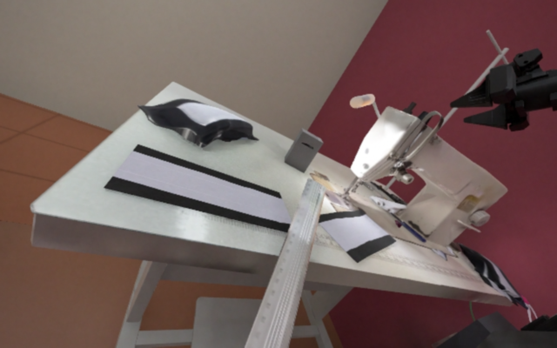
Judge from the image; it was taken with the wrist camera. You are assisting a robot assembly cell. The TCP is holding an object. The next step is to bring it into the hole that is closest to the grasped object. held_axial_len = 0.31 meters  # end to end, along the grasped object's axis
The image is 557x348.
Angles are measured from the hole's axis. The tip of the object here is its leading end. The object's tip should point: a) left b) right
a
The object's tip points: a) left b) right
b
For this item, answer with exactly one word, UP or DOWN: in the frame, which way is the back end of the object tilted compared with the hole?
DOWN
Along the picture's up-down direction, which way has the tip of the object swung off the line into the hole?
Upward
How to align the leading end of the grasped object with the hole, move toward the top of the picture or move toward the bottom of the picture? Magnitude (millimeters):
Hard to tell from this view: probably between 10.0 mm up and 0.0 mm. A closer look or another angle would help.
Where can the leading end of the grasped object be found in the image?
(317,182)
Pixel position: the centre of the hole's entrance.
(307,145)
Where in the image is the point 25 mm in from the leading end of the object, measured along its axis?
(314,193)
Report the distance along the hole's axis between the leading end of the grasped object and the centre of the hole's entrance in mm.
Can't tell exactly from nearly end-on: probably 194 to 244 mm. A side view would help.
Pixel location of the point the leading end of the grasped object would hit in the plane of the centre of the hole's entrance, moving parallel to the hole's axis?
(307,146)
